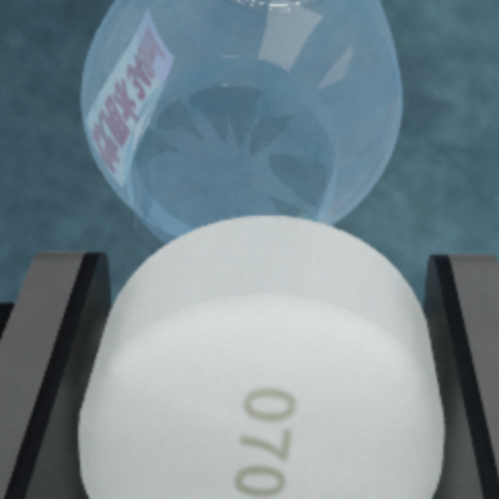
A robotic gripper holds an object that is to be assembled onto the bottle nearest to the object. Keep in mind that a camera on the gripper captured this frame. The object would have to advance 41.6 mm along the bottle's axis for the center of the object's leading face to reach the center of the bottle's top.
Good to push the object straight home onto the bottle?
No. Move the object 8 mm left and 6 mm away from the camera. Then guide it straight on.

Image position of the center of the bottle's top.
[226, 200]

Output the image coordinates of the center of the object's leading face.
[268, 348]

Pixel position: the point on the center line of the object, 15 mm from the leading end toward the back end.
[263, 450]

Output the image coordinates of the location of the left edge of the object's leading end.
[106, 334]

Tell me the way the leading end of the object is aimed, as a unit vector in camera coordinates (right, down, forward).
[-0.04, -0.35, 0.94]

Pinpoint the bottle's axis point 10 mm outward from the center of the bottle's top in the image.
[220, 235]

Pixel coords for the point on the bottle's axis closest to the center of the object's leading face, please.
[193, 388]

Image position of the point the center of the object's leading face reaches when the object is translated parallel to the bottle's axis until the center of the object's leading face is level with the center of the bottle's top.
[281, 168]

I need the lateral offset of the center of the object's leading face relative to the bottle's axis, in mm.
10 mm
